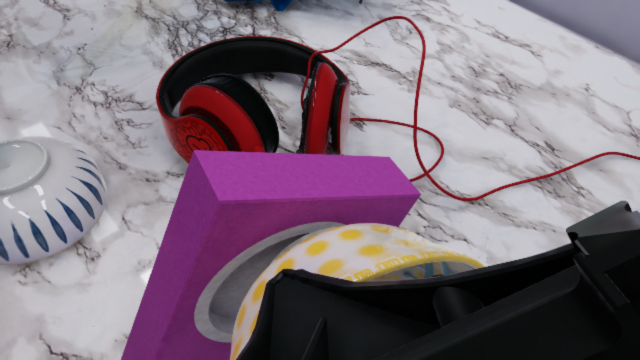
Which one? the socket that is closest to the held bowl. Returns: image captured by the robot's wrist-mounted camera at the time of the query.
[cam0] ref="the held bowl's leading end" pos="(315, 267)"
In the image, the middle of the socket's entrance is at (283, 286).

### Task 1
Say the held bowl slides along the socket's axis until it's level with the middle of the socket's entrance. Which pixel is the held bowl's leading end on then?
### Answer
(310, 259)

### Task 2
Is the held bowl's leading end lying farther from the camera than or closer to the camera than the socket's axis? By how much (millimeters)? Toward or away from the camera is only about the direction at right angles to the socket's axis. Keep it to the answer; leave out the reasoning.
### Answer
10 mm closer

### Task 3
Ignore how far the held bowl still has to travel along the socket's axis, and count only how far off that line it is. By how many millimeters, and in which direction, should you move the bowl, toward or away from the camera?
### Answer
10 mm away from the camera

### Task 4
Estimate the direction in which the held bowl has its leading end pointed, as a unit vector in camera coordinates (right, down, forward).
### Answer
[-0.41, -0.62, 0.67]

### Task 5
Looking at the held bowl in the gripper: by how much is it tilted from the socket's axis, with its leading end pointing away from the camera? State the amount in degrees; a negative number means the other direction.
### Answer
6

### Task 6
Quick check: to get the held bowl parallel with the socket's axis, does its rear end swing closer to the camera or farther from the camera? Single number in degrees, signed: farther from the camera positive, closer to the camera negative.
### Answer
6

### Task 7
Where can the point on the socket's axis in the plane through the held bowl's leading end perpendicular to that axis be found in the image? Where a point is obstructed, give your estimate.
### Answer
(288, 294)

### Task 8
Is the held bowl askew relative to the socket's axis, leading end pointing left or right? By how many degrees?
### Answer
2 degrees right

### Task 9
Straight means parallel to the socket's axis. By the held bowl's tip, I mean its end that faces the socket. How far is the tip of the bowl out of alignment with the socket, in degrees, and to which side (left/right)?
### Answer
2 degrees, right

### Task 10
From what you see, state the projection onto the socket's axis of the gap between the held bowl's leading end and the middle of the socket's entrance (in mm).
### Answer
5

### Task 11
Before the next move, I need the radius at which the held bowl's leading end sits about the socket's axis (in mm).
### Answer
21
